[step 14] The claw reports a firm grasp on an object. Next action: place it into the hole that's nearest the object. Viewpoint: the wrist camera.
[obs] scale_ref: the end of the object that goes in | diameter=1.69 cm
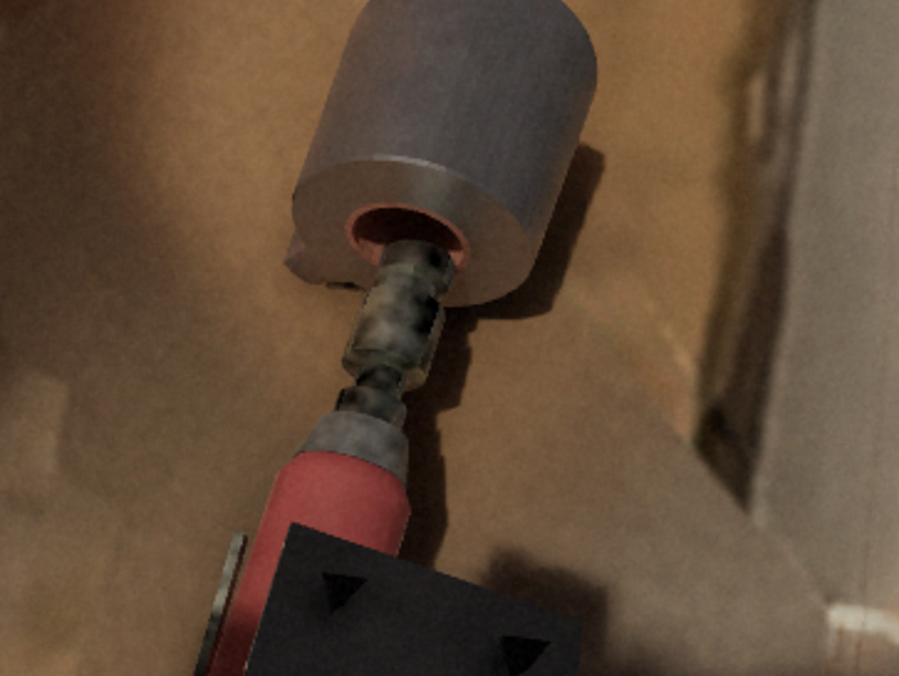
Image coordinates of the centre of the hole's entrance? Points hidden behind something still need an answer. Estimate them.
[406, 243]
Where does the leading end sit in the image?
[419, 259]
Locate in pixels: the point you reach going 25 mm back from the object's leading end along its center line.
[381, 375]
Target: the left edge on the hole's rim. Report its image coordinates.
[352, 227]
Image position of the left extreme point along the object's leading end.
[382, 249]
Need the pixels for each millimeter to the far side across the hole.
2.8
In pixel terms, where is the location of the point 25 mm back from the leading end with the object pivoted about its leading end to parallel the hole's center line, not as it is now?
[376, 378]
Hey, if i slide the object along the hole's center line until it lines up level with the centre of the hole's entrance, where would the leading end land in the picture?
[422, 250]
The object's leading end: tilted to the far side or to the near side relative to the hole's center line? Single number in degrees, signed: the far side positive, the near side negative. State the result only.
5
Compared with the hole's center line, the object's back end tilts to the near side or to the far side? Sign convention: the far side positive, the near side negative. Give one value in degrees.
-5
